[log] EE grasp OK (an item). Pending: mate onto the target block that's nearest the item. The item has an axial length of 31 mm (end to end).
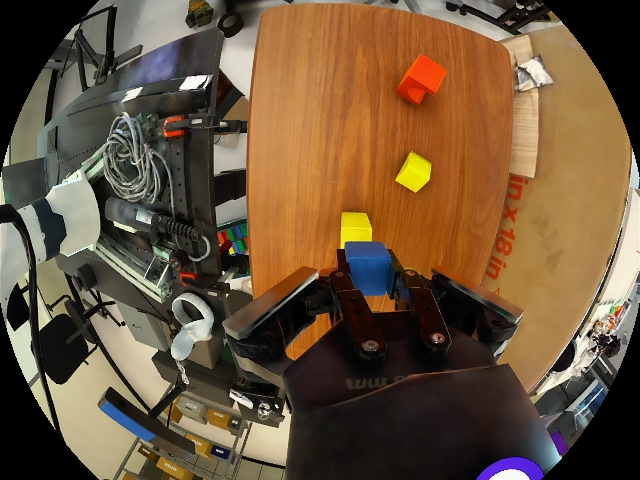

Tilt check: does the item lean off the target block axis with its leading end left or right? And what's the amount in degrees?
Left, 3.7°

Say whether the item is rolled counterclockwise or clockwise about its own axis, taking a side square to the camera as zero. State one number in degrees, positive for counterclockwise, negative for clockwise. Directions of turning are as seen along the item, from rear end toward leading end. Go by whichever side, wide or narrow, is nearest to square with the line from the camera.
-20.2

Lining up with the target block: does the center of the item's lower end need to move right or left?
Left

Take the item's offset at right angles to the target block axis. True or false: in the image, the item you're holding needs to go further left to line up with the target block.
True
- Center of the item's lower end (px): x=361, y=258
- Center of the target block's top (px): x=356, y=242
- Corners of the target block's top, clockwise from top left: x=340, y=227, x=372, y=228, x=370, y=257, x=340, y=256
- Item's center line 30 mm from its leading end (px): x=367, y=277
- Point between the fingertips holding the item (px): x=362, y=260
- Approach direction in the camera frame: [0.10, -0.35, 0.93]
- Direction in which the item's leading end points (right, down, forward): [0.04, -0.35, 0.94]
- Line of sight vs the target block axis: 21.4°

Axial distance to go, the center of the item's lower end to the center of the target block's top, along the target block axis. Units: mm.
Can't tell exactly at this size: about 31 to 53 mm. A closer look would help.
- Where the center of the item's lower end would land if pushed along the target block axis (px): x=359, y=242
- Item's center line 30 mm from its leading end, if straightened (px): x=364, y=277
